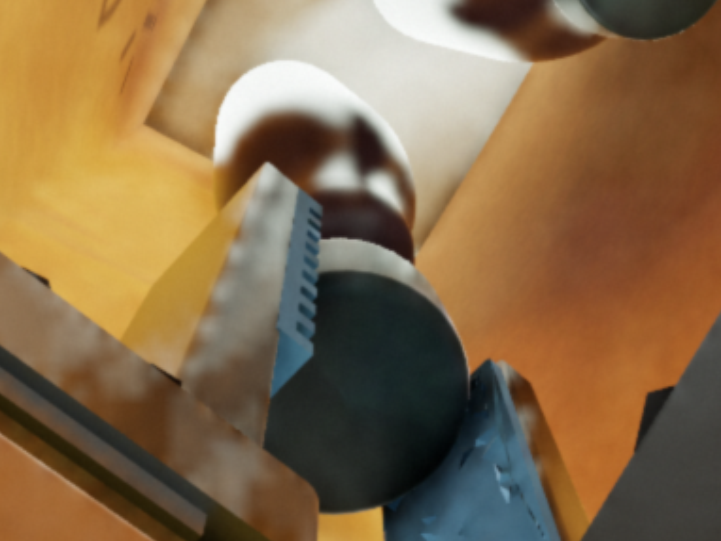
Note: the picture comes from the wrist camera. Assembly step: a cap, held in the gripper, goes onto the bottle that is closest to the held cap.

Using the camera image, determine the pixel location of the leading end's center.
(334, 349)

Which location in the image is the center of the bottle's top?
(348, 268)

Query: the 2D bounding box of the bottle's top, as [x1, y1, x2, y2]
[289, 211, 407, 325]

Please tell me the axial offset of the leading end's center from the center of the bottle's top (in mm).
38.4 mm

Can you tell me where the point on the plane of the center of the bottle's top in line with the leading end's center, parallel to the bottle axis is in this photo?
(309, 265)

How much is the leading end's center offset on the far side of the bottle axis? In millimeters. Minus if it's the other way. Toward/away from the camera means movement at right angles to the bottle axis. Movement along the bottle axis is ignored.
-3.2

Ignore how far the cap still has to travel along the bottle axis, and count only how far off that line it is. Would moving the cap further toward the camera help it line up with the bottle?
No

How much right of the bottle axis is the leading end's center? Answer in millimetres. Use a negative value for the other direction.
-6.3

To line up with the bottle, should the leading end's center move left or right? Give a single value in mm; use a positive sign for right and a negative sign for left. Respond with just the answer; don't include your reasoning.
6.3
